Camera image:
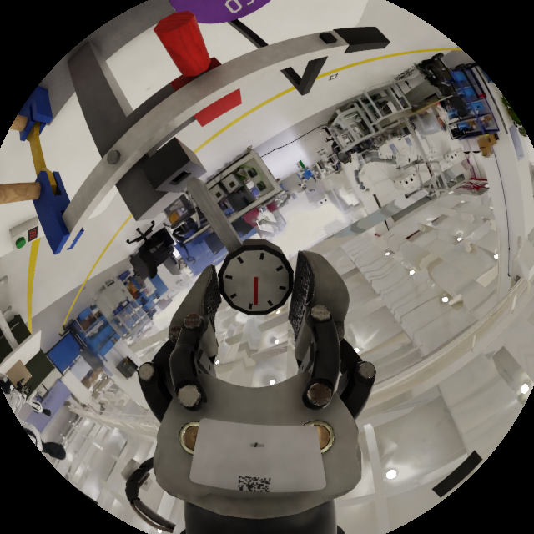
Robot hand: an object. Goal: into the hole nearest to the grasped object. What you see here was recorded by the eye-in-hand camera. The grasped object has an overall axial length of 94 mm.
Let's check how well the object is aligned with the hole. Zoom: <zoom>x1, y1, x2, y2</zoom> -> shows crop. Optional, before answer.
<zoom>130, 130, 240, 240</zoom>
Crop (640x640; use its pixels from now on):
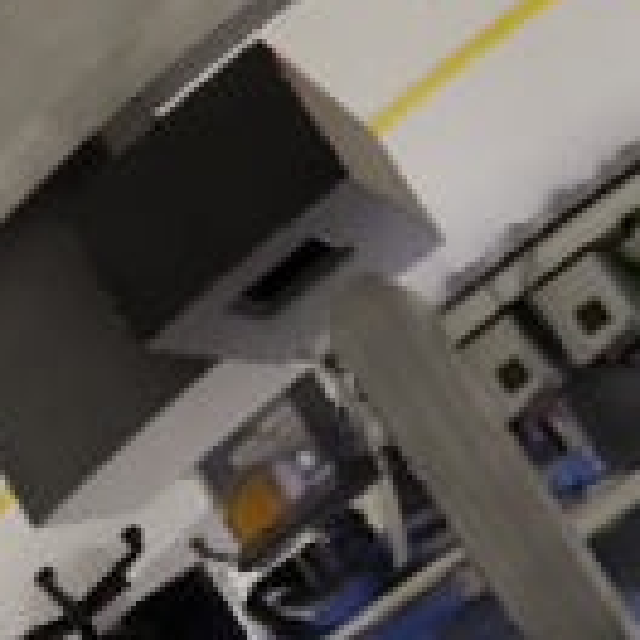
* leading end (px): (356, 285)
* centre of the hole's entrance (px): (289, 279)
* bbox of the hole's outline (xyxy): [225, 236, 350, 318]
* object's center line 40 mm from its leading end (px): (563, 602)
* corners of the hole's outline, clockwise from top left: (225, 308), (314, 236), (350, 253), (268, 318)
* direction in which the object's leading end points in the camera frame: [-0.53, -0.80, -0.28]

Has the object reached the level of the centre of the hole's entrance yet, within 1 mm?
no
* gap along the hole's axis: 0.0079 m
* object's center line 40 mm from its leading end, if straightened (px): (567, 599)
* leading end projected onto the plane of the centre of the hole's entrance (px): (318, 228)

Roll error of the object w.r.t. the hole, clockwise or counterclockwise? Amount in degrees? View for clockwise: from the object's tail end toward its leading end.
counterclockwise, 1°

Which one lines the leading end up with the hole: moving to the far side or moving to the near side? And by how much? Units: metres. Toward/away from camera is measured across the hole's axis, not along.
far side, 0.0088 m

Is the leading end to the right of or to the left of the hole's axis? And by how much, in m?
right, 0.0055 m

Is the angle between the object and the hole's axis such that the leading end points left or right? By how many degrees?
right, 1°

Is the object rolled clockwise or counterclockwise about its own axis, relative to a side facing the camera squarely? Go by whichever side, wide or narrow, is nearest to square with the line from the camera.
counterclockwise
